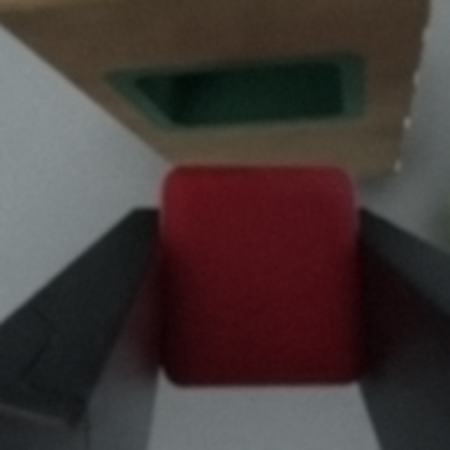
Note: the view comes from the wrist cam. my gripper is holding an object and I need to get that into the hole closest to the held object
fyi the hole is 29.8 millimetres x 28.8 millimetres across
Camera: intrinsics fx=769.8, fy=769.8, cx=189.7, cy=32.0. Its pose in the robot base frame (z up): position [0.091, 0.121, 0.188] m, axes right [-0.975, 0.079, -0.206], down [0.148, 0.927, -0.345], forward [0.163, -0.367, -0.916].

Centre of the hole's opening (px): (245,98)
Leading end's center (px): (247,173)
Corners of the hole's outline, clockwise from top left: (127,77), (339,60), (344,116), (175,127)
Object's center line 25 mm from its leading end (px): (252,362)
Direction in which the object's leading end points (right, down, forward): [0.00, -0.96, 0.27]
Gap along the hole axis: 11.9 mm
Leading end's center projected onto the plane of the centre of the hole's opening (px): (244,92)

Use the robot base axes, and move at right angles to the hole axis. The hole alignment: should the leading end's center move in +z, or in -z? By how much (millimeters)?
-z, 3.2 mm

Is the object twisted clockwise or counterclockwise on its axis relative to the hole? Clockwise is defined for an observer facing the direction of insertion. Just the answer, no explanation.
Clockwise

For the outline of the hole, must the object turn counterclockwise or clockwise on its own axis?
Counterclockwise

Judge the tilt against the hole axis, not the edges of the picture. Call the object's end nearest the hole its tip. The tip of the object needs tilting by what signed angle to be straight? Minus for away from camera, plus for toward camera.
-5°

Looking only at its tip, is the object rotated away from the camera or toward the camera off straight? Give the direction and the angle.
Toward the camera, 5°

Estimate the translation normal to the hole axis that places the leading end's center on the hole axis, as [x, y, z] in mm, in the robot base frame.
[0.2, 0.0, -3.2]

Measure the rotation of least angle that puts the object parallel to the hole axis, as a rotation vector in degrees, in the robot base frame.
[5, 0, 2]

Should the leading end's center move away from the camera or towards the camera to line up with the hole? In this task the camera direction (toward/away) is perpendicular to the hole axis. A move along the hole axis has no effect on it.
Away

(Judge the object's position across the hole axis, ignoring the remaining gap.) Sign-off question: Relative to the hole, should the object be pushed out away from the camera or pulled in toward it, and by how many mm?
Out away from the camera, 3.2 mm

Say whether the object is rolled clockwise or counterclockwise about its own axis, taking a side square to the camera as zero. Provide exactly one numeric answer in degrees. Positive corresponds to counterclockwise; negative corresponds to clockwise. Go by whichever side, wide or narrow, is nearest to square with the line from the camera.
-8

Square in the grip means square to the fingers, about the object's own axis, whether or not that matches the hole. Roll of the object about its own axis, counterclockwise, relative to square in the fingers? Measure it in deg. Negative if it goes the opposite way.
-3

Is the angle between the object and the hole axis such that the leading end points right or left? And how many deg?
Right, 1°
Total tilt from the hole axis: 5°
